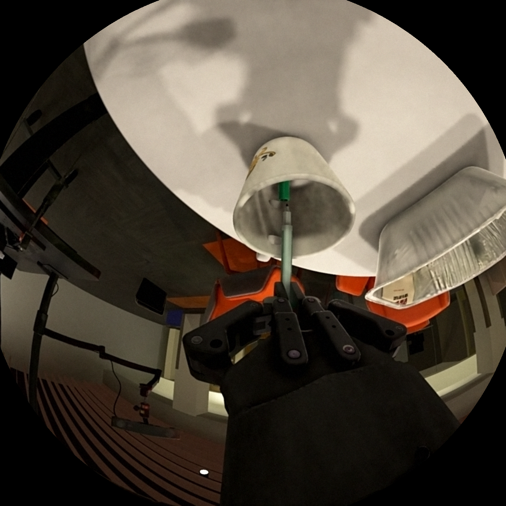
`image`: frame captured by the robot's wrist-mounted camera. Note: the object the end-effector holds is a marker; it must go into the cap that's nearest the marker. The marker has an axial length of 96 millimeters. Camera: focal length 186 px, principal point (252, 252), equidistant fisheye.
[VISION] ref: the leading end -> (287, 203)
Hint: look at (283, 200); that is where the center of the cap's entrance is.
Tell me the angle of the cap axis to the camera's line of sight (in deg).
73 deg
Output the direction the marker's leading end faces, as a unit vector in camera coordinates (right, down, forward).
[0.03, -1.00, 0.02]
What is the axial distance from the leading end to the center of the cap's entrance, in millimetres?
3 mm
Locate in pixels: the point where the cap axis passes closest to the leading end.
(283, 202)
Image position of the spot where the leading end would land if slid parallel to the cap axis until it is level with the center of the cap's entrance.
(287, 200)
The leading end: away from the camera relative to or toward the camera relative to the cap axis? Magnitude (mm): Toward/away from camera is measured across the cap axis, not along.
Unclear from this view: somewhere between 4 mm toward and 10 mm away. I'd look again from closer, or from another side.
